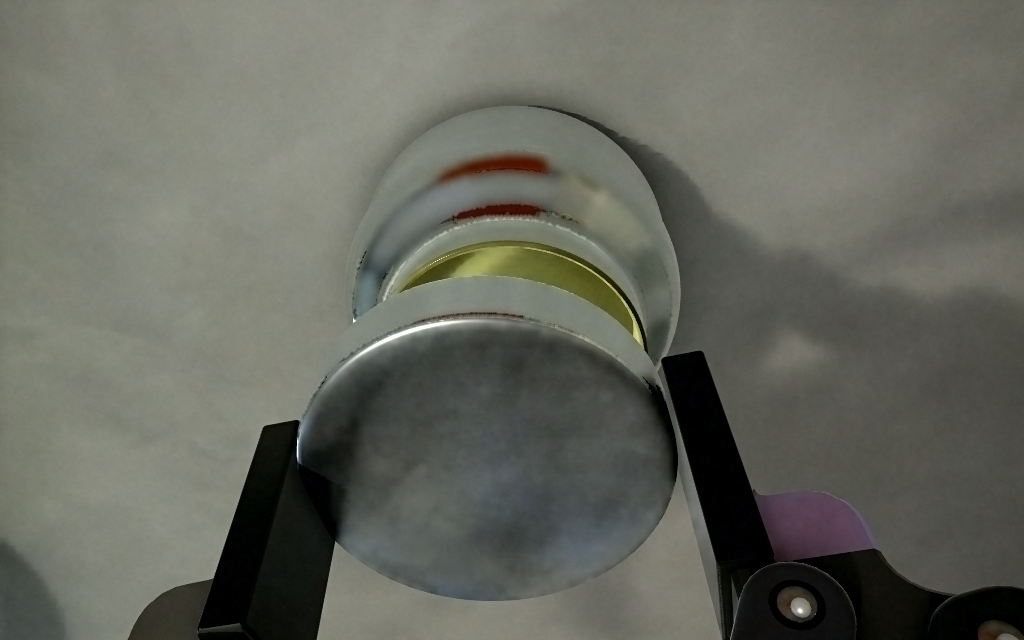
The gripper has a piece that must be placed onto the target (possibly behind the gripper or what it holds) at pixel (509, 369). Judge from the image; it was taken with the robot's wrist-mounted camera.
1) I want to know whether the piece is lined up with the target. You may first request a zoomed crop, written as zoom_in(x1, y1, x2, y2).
zoom_in(220, 90, 740, 610)
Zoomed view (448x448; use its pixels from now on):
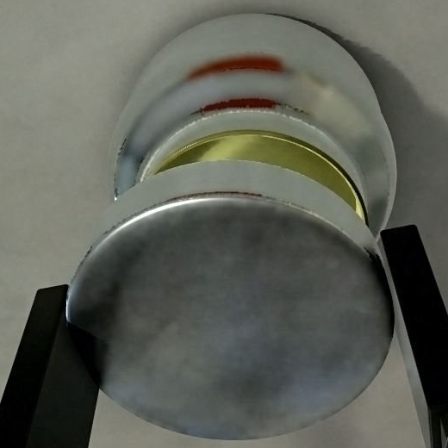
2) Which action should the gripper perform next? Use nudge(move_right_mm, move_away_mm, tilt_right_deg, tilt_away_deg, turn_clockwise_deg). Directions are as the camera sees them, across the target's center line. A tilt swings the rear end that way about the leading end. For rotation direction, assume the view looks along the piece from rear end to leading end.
nudge(3.2, 0.5, 0, -1, 0)
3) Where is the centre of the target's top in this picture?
(249, 241)
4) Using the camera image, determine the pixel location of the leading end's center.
(232, 293)
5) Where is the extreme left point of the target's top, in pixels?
(129, 234)
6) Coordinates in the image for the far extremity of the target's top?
(243, 331)
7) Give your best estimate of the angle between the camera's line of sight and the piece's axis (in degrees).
40 degrees
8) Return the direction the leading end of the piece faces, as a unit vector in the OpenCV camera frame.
[0.01, -0.51, 0.86]
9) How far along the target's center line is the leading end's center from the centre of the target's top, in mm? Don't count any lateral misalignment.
20.9 mm
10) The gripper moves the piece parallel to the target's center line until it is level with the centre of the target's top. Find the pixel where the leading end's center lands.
(236, 238)
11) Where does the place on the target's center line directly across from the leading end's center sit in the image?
(247, 296)
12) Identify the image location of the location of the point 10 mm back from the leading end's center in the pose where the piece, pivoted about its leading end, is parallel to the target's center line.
(230, 325)
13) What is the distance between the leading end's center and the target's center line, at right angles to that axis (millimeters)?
3.2 mm
